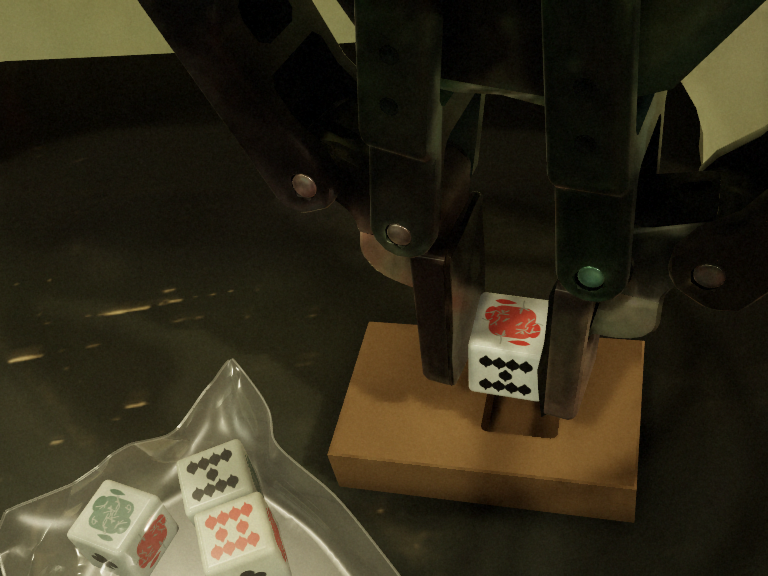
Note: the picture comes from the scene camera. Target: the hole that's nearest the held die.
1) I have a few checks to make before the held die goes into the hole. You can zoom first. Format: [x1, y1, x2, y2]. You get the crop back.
[390, 300, 620, 530]
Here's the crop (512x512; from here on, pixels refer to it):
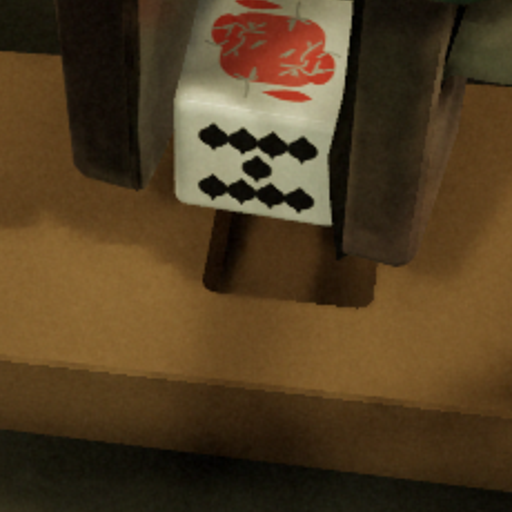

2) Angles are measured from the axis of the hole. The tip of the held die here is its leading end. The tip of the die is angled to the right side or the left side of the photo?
It is angled to the left side.

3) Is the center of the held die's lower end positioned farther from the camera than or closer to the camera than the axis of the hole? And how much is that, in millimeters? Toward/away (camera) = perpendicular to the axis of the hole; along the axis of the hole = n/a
closer, 1.6 mm

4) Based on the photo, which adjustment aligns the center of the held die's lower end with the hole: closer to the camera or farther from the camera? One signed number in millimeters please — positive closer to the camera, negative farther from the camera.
-1.6

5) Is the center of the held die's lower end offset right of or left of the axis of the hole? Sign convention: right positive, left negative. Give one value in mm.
-2.0

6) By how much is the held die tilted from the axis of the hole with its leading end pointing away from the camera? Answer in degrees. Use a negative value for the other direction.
-1

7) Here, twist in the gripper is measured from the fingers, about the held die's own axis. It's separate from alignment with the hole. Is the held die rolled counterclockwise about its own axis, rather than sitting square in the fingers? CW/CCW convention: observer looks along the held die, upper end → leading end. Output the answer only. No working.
yes

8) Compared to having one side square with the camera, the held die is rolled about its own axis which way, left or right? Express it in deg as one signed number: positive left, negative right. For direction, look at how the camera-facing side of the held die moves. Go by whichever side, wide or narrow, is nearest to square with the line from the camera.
8

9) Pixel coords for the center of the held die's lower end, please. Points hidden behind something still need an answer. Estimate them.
(268,155)

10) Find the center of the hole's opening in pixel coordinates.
(296,230)

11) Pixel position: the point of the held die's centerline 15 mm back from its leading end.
(270,53)

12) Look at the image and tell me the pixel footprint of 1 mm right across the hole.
9.8

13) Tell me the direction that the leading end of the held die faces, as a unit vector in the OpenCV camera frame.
[0.09, 0.69, 0.72]

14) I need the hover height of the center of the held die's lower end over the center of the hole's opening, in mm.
15.0 mm

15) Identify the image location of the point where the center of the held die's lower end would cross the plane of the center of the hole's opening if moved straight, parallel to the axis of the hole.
(277,244)

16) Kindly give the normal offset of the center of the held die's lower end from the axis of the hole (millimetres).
2.6 mm
